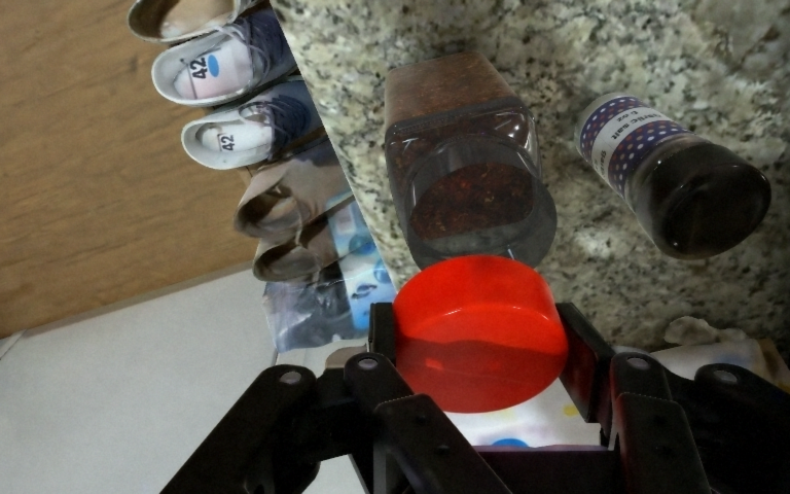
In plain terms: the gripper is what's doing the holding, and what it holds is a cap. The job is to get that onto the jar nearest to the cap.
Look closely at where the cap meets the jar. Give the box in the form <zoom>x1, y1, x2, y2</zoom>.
<zoom>300, 10, 670, 380</zoom>
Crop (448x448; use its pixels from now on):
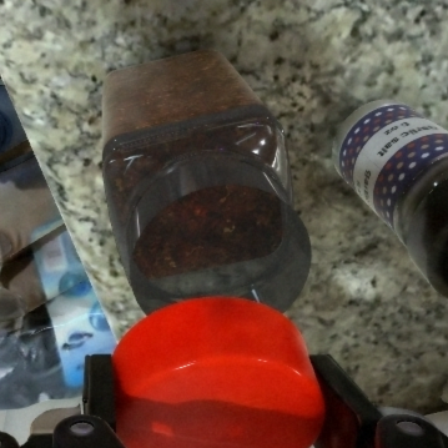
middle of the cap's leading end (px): x=206, y=369
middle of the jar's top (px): x=220, y=270
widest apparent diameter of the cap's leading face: 198 px
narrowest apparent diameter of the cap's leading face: 131 px
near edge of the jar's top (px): x=200, y=188
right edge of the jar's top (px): x=312, y=245
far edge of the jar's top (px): x=237, y=339
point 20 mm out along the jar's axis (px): x=233, y=311
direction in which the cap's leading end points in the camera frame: [-0.02, -0.64, 0.77]
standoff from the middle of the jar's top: 11.4 mm
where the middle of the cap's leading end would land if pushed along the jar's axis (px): x=200, y=344

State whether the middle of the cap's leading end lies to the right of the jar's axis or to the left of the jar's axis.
left

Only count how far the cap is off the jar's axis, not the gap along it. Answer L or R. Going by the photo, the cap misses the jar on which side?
L

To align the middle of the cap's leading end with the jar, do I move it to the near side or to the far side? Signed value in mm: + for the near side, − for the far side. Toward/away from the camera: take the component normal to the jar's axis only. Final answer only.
23.7

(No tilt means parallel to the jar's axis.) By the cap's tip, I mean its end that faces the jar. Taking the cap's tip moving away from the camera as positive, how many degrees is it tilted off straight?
-7°
